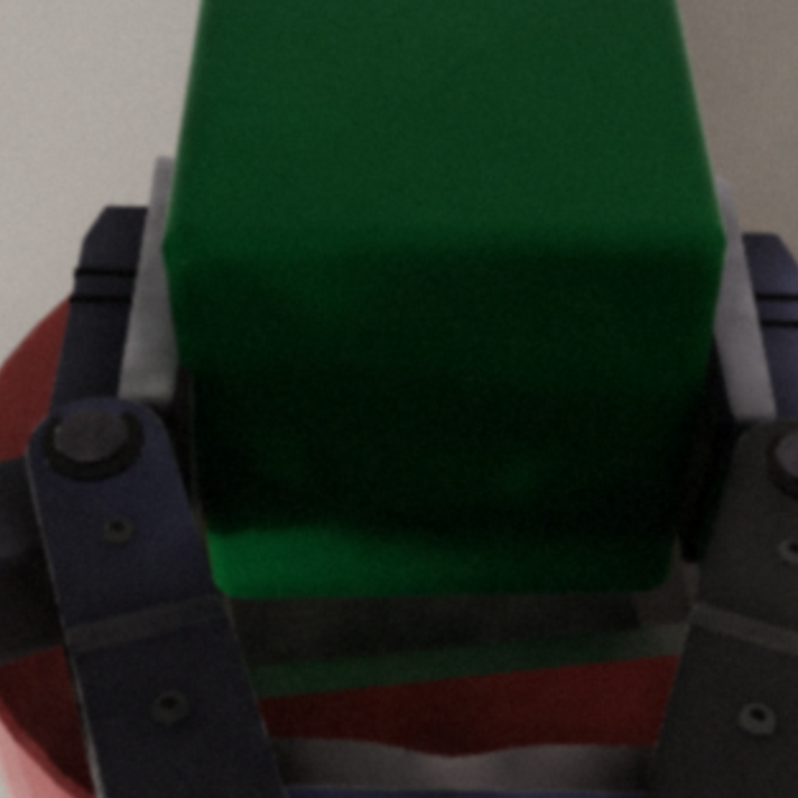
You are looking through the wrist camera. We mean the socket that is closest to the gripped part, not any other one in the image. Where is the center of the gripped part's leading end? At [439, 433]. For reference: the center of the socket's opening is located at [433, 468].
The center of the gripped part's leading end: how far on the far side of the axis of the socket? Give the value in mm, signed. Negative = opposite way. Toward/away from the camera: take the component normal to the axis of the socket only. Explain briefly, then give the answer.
Leading end at [439, 433], socket at [433, 468]
Gap along the axis ≈ 1.2 mm
Pushed straight in, it lands at [439, 440]
Its miss has a component of 27.6 px away from the camera
Scale that way ≈ 6.22 px/mm
Offset = 27.6 / 6.22 = 4.4 mm
=> 4.4
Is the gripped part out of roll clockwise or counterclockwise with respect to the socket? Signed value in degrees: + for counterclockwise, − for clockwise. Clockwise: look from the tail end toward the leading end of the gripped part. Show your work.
Across its leading end, its midline runs from [231, 435] to [646, 431]
Matched to the socket, that would run from [231, 453] to [642, 413]
So it's rolled about 7° clockwise
=> -7
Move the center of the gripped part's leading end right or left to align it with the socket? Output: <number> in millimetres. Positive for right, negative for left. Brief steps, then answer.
Leading end at [439, 433], socket at [433, 468]
Gap along the axis ≈ 1.2 mm
Pushed straight in, it lands at [439, 440]
Its miss has a component of 4.8 px right
Scale that way ≈ 8.51 px/mm
Offset = 4.8 / 8.51 = 0.6 mm
=> -0.6
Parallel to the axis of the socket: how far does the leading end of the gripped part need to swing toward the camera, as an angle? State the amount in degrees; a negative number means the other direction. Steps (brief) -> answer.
If it were straight, the gripped part would be seen about 44° from end-on
It's seen about 43° from end-on
Its tail end leans 44 - 43 = 1° toward the camera, so its leading end points away from the camera
=> 1
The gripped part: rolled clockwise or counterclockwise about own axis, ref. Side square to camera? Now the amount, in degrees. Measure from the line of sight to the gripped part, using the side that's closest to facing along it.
counterclockwise, 1°
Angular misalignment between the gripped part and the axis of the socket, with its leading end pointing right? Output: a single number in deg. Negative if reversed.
1
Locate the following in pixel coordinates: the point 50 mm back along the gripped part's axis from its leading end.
[440, 76]
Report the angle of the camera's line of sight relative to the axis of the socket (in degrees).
43°
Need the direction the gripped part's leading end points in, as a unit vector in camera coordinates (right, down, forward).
[0.00, 0.69, 0.72]
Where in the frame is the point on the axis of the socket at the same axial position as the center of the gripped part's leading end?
[434, 461]
